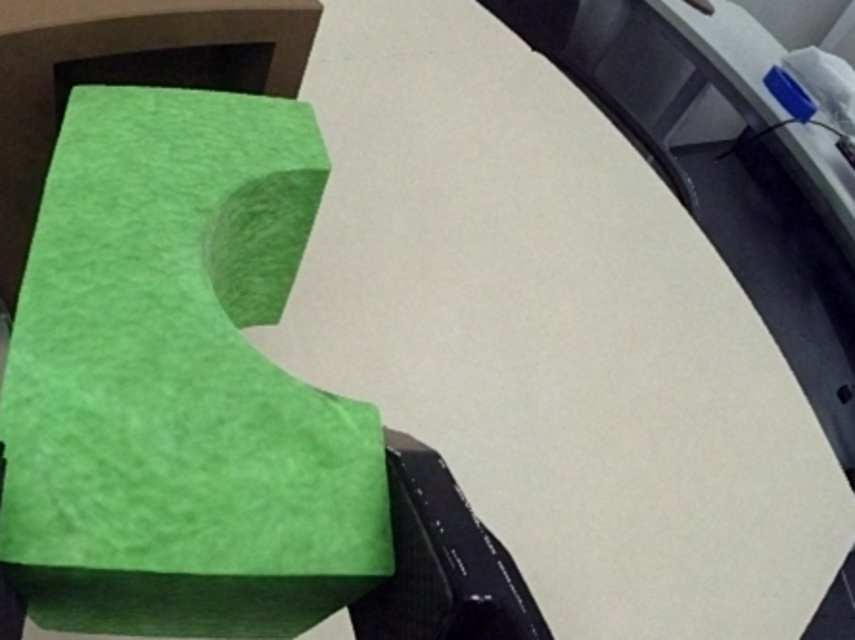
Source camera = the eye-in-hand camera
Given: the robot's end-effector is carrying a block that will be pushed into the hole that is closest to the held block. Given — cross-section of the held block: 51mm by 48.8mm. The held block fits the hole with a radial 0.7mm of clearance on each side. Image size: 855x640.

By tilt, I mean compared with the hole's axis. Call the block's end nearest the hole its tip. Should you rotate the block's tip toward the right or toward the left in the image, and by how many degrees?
Toward the left, 16°
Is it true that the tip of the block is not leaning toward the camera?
Yes
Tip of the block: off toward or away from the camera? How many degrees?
Away, 13°
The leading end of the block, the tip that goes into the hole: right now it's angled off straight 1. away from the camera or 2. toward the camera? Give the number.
1
